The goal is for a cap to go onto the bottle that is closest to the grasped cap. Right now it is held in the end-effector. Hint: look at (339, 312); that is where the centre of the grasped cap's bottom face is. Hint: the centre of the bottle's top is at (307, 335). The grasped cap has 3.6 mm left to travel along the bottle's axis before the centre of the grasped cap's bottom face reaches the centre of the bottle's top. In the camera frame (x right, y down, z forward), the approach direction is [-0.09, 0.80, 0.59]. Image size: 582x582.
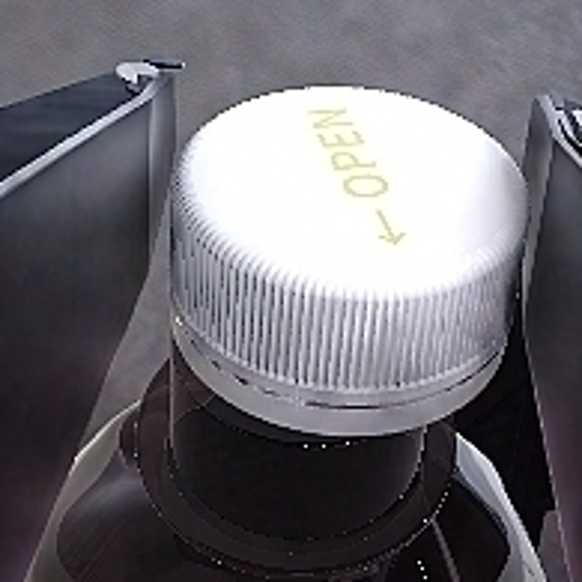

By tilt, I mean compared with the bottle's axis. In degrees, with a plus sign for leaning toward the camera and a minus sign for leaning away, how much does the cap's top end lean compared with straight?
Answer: -6.1°
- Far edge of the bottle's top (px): (318, 241)
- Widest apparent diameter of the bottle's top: 268 px
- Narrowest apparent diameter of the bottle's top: 204 px
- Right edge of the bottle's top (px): (441, 348)
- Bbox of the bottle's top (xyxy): [171, 241, 439, 447]
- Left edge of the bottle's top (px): (172, 321)
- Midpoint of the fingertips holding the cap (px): (356, 139)
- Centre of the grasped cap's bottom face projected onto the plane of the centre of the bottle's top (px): (336, 340)
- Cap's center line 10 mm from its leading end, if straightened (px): (349, 230)
